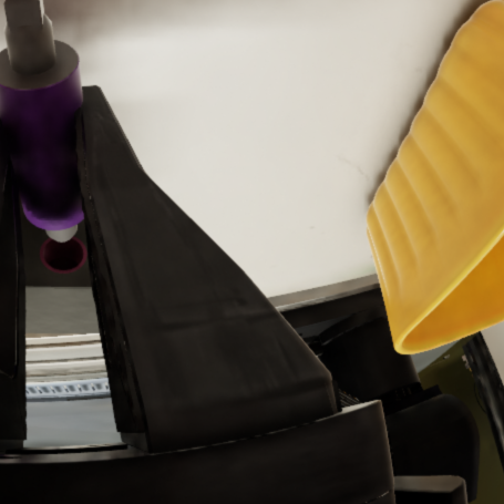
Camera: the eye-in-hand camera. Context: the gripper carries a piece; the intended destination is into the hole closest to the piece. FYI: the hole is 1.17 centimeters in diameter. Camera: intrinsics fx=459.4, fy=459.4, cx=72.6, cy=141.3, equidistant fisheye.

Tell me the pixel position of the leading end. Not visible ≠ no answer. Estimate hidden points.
(62, 233)
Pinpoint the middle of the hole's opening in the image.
(63, 253)
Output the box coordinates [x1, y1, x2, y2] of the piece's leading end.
[49, 223, 75, 244]
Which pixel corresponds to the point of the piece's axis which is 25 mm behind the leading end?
(52, 175)
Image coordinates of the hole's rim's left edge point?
(43, 252)
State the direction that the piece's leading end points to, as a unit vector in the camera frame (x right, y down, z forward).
[0.08, 0.72, 0.69]
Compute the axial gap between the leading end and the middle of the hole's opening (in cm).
0.60
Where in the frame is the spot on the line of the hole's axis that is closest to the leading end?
(63, 241)
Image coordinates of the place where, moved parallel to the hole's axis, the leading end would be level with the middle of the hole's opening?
(62, 245)
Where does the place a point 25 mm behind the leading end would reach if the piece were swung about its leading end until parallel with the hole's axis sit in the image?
(64, 173)
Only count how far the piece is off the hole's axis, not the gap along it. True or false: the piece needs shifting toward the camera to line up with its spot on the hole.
True
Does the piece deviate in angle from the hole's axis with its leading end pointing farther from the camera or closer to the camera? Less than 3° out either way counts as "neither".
neither
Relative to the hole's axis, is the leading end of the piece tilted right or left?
right
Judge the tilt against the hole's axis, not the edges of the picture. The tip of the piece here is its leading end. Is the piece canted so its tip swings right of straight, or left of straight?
Right
